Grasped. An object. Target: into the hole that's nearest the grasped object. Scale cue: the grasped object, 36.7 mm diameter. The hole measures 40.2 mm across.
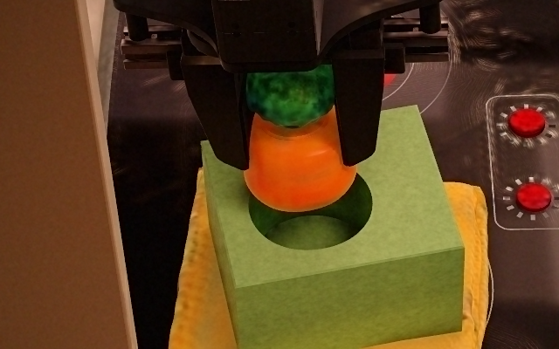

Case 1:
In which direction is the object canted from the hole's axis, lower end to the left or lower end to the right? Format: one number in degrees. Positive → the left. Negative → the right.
-3
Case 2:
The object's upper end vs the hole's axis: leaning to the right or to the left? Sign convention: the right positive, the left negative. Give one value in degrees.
-3
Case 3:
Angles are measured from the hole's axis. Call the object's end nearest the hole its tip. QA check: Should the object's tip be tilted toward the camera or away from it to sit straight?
The tip should be tilted 10° away from the camera.
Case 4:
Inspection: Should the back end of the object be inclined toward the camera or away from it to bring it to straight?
The back end should be inclined 10° toward the camera.
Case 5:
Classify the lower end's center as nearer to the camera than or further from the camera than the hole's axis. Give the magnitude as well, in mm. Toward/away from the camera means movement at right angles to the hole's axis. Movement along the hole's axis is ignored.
further, 6.6 mm
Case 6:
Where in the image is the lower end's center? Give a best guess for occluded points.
(302, 182)
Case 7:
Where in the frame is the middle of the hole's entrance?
(310, 203)
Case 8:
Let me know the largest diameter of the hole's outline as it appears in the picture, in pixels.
124 px
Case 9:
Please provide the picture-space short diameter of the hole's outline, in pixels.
92 px
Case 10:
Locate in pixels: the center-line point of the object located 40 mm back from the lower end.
(290, 81)
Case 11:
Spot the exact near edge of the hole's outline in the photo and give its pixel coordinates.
(312, 250)
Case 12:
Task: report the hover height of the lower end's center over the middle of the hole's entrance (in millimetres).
3.2 mm
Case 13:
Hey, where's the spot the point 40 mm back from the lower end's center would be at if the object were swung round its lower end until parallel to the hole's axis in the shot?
(297, 95)
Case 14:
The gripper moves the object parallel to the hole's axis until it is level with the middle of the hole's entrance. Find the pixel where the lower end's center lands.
(302, 188)
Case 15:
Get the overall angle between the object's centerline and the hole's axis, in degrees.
11 degrees
